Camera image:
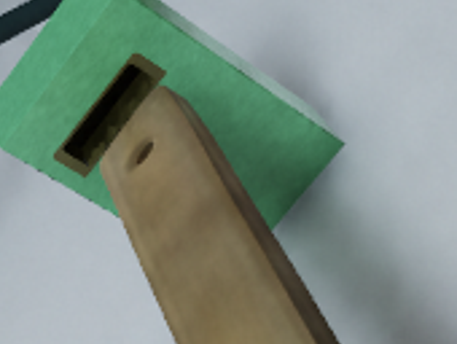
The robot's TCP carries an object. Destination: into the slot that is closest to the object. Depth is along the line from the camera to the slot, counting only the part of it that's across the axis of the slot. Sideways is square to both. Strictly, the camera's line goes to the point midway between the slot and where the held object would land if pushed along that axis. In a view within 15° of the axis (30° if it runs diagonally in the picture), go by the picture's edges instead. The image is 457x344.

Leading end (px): (138, 127)
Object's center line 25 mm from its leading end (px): (157, 165)
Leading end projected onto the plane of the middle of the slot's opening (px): (128, 112)
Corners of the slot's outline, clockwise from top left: (128, 61), (156, 79), (89, 167), (61, 150)
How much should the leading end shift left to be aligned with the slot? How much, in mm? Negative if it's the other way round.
4.4
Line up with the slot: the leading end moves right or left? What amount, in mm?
4.4 mm left
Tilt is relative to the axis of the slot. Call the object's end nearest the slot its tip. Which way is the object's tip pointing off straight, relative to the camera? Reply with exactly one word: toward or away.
away
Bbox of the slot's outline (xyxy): [61, 61, 156, 167]
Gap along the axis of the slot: 9.0 mm
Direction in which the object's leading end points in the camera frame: [-0.15, -0.41, 0.90]
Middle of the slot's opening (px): (108, 115)
